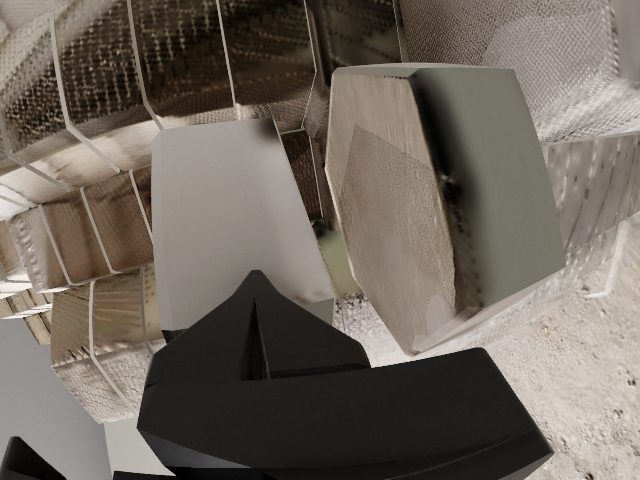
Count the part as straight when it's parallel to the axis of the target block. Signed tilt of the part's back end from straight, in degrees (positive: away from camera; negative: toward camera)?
-8°

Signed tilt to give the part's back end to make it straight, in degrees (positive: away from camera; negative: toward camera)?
+8°

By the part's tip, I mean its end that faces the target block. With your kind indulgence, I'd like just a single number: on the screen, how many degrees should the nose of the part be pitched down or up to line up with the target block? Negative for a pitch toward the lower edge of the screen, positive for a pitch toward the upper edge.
+5°

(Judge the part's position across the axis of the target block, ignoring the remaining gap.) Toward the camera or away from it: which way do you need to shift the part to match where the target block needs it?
Toward

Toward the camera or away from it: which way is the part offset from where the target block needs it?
Away

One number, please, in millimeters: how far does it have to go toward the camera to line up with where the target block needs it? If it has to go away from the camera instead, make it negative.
+26.9 mm

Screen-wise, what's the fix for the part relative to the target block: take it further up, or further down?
Take it further up on the screen.

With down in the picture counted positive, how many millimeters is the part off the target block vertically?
27.0 mm
